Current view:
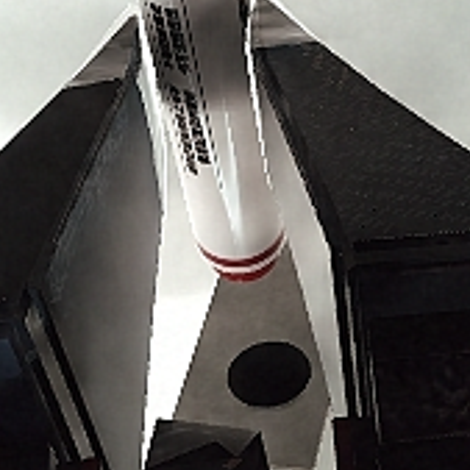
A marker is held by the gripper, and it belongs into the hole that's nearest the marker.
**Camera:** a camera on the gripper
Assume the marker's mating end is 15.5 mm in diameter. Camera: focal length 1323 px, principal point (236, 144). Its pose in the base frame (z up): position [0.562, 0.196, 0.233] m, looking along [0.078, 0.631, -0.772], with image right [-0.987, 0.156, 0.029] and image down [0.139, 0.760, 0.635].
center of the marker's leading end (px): (244, 254)
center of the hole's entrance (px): (268, 373)
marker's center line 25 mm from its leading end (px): (227, 169)
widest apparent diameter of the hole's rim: 84 px
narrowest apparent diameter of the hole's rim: 64 px
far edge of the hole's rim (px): (262, 342)
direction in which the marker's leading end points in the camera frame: [0.11, 0.61, 0.79]
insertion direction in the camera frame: [0.16, 0.76, 0.63]
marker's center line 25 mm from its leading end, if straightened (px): (220, 145)
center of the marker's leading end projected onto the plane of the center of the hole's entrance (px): (272, 383)
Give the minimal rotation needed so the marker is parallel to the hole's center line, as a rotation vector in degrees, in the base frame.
[13, 0, 2]
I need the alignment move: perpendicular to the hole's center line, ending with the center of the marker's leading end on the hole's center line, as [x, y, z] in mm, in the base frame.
[0.5, 0.0, -2.6]
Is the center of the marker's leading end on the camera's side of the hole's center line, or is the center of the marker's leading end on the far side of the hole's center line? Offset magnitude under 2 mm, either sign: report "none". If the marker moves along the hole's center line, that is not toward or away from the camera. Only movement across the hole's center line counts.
camera's side
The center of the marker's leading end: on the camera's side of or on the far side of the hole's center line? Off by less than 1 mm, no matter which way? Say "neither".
camera's side
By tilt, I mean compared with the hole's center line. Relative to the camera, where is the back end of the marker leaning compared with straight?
Toward the camera
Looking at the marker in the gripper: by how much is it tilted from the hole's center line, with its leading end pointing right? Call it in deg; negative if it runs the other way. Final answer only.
-0.5
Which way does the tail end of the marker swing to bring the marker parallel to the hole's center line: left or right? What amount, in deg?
left, 0.5 deg
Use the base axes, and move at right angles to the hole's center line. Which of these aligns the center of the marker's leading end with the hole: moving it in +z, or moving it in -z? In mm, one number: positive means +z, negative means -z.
-2.6
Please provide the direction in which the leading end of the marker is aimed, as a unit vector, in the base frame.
[0.03, 0.97, -0.22]
